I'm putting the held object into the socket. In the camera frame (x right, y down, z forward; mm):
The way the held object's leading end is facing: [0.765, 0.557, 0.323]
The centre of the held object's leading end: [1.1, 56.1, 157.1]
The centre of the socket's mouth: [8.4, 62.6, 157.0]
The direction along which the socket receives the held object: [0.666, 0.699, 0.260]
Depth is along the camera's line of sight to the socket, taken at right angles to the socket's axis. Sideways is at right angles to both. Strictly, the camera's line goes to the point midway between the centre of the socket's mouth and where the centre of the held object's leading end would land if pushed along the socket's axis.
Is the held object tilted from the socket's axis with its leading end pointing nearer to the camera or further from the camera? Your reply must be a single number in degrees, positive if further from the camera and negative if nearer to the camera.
1.4
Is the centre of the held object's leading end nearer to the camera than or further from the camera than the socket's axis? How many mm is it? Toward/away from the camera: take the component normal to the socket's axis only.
2.8 mm further
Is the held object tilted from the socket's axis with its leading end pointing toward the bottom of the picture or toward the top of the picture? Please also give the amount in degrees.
10.4 deg up
